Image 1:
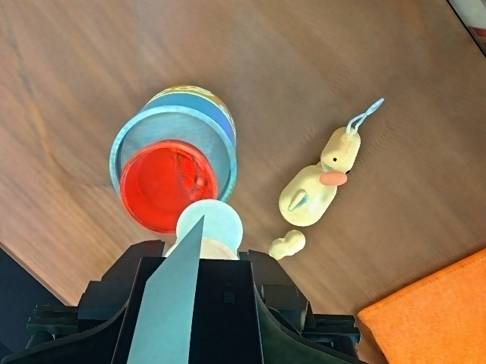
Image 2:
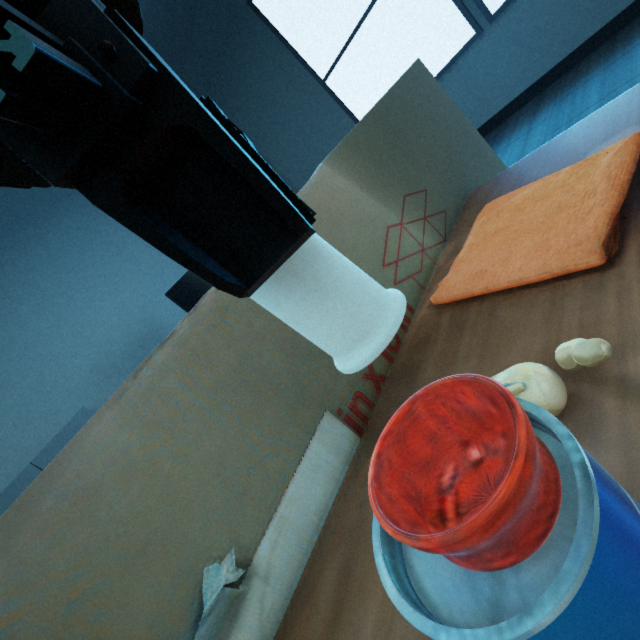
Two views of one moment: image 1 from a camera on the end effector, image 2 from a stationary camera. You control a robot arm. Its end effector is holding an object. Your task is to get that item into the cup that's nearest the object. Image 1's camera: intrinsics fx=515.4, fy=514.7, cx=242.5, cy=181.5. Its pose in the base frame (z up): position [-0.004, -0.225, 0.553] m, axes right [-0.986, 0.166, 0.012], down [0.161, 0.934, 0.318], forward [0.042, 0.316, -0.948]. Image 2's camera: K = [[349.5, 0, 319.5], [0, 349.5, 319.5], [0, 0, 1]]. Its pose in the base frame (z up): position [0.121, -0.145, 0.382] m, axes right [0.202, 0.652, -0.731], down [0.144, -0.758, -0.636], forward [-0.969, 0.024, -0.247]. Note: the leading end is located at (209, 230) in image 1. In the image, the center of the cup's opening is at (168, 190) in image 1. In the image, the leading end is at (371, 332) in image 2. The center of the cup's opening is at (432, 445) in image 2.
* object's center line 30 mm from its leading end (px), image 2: (290, 271)
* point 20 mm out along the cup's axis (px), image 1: (163, 205)
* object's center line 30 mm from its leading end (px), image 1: (204, 256)
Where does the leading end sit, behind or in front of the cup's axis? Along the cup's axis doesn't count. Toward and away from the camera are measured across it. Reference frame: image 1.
behind
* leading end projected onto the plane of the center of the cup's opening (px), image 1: (212, 209)
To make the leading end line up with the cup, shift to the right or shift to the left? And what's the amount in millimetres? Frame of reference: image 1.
left, 23 mm
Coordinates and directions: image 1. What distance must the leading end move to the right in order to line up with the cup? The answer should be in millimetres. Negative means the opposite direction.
-23
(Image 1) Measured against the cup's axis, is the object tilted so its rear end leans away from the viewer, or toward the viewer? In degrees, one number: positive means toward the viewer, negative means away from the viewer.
4
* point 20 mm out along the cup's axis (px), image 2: (379, 401)
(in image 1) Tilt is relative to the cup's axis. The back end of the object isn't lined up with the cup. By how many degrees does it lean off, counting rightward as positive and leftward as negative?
-2°
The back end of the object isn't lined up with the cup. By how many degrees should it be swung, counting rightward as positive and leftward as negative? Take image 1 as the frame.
+2°
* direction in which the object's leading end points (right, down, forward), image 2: [0.78, 0.57, 0.25]
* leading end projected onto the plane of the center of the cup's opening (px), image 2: (428, 384)
